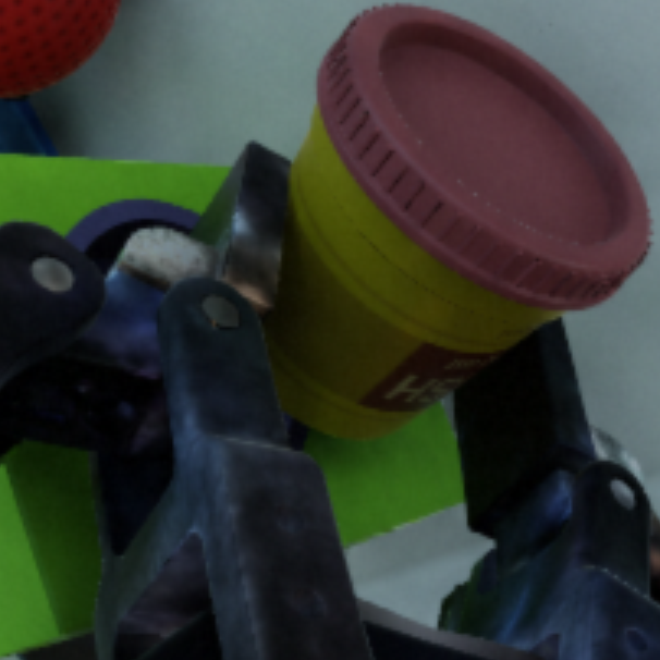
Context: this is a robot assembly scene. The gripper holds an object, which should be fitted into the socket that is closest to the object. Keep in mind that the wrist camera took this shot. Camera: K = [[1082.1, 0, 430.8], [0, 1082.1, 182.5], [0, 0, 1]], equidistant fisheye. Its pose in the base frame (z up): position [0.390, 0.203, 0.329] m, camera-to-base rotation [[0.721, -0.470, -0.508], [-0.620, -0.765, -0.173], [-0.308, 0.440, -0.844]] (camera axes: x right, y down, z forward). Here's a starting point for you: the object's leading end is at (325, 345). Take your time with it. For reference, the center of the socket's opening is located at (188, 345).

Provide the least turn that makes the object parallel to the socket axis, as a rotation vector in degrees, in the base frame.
[0, -2, -15]

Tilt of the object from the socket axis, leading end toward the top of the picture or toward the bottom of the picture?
down

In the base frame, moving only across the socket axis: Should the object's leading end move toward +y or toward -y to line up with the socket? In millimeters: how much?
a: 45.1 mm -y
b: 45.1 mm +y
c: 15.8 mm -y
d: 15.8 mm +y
d

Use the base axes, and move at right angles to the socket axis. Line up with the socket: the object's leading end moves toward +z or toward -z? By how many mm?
16.8 mm +z

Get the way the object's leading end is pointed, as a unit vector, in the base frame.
[-0.96, -0.26, 0.04]

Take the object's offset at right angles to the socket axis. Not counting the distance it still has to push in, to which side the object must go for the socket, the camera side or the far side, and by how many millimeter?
To the camera side, 20.2 mm.

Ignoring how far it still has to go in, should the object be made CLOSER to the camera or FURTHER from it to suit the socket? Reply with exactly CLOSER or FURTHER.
CLOSER

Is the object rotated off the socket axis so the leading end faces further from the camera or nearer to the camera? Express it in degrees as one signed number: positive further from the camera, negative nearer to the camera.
2

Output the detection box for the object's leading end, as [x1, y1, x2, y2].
[223, 258, 420, 441]

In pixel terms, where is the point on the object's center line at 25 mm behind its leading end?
(408, 246)

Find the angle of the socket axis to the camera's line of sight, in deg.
44

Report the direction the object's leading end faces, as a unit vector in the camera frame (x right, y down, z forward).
[-0.55, 0.67, 0.51]

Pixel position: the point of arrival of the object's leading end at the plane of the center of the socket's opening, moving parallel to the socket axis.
(300, 359)

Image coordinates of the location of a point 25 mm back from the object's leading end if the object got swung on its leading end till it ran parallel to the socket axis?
(438, 280)

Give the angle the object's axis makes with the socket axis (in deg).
15
